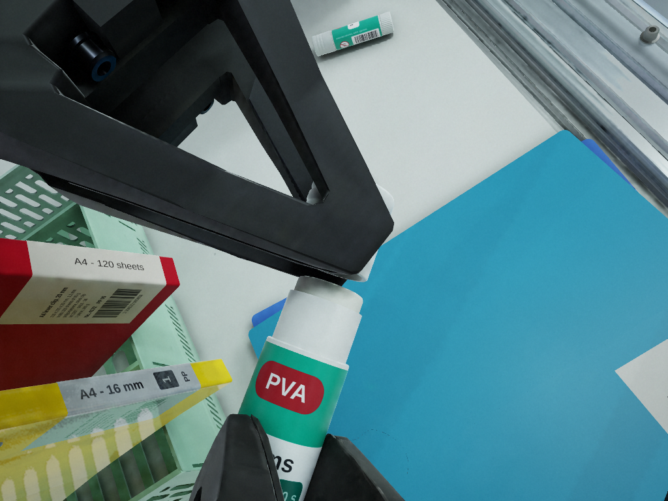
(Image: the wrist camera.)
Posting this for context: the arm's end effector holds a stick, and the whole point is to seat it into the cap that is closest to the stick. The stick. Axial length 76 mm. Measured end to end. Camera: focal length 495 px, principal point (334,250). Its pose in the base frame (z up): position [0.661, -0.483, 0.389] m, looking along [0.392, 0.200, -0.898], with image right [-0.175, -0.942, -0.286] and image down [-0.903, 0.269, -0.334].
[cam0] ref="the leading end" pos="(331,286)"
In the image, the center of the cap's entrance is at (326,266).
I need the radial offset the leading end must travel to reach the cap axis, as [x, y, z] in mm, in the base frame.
[1.2, 2.0, 1.5]
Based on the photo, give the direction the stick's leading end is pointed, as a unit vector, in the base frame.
[0.85, -0.53, 0.04]
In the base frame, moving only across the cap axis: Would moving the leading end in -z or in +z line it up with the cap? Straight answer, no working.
+z
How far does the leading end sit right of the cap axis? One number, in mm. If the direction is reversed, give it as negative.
+2.8
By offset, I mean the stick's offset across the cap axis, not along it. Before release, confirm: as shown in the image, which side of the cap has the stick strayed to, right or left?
Right
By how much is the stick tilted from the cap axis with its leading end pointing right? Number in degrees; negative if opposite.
0
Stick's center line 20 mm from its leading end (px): (301,371)
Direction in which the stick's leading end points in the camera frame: [0.34, -0.92, 0.19]
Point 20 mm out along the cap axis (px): (294,350)
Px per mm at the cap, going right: 4.4
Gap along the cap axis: 3.9 mm
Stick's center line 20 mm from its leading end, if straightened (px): (300,371)
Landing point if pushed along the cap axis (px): (337,271)
